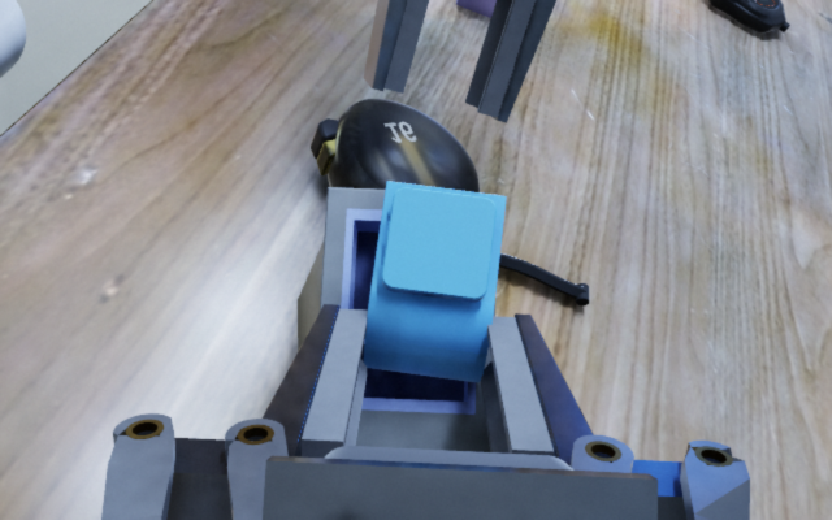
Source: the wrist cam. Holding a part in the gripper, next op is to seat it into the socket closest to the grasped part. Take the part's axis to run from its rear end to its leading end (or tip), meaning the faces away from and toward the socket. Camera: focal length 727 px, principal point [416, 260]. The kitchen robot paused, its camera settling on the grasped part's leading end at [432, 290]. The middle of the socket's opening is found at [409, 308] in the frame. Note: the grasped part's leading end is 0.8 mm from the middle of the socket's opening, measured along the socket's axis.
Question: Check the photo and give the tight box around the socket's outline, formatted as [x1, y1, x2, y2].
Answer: [343, 219, 472, 401]

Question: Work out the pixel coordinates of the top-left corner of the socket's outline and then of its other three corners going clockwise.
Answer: [354, 219], [472, 224], [467, 401], [343, 396]

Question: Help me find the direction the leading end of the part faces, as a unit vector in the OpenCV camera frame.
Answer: [-0.01, 0.22, 0.98]

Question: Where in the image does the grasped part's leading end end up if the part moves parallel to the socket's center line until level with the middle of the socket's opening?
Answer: [432, 290]

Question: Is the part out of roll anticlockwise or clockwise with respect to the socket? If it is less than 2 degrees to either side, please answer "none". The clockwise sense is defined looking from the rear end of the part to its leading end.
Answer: Clockwise

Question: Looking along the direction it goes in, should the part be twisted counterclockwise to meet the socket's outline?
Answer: Yes.

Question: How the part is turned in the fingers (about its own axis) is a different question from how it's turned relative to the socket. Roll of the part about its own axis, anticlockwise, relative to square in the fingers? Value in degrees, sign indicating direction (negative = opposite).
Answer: -5

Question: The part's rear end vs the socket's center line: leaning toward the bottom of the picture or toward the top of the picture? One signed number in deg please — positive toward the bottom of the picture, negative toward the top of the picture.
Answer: -1

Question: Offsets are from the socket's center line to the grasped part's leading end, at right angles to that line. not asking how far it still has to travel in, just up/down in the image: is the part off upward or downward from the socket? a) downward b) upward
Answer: b

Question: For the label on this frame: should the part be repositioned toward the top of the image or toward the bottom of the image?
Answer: Bottom
